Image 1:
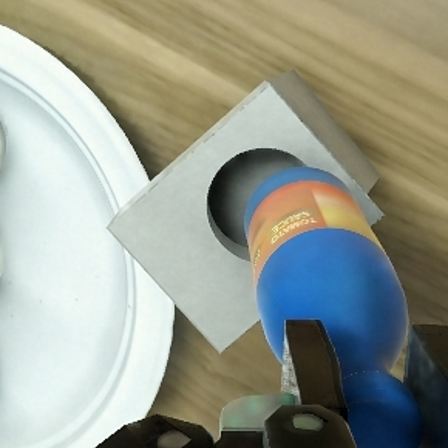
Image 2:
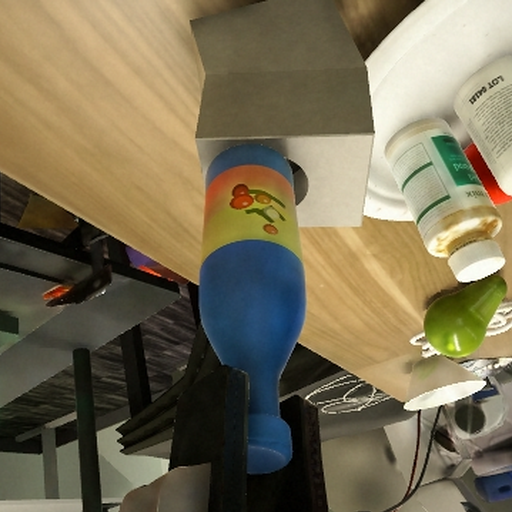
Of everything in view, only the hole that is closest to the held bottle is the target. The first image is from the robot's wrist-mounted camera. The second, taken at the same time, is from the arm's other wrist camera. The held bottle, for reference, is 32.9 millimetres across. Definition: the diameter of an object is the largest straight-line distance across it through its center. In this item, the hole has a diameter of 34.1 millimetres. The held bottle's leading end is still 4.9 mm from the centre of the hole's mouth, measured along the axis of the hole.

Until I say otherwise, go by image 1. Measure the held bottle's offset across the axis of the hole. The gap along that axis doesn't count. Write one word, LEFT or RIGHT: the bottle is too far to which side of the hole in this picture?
RIGHT
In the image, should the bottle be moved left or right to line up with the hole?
Left
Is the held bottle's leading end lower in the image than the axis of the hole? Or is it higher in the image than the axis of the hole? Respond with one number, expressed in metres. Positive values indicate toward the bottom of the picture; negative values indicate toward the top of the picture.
0.0033
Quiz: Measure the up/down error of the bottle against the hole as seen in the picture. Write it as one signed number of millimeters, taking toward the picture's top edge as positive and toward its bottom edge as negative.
-3.3 mm
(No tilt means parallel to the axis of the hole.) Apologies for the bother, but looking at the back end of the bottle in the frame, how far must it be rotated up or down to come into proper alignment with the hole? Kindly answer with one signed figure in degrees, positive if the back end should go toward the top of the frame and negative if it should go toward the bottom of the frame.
+10°
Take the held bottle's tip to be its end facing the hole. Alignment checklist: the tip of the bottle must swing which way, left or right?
right
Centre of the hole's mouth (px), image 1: [264, 206]
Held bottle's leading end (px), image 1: [301, 220]
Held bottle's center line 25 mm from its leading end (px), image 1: [312, 253]
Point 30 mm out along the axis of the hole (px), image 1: [269, 224]
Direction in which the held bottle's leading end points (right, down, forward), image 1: [-0.01, -0.31, 0.95]
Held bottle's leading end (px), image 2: [249, 179]
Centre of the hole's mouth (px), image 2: [265, 186]
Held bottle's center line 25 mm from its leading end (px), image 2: [250, 223]
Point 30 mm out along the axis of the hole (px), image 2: [262, 247]
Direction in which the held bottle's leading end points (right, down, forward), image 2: [0.02, -0.70, 0.71]
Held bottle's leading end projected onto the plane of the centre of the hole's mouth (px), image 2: [249, 169]
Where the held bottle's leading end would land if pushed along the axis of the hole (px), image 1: [300, 217]
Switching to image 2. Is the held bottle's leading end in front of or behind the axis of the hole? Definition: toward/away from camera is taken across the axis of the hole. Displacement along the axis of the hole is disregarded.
In front
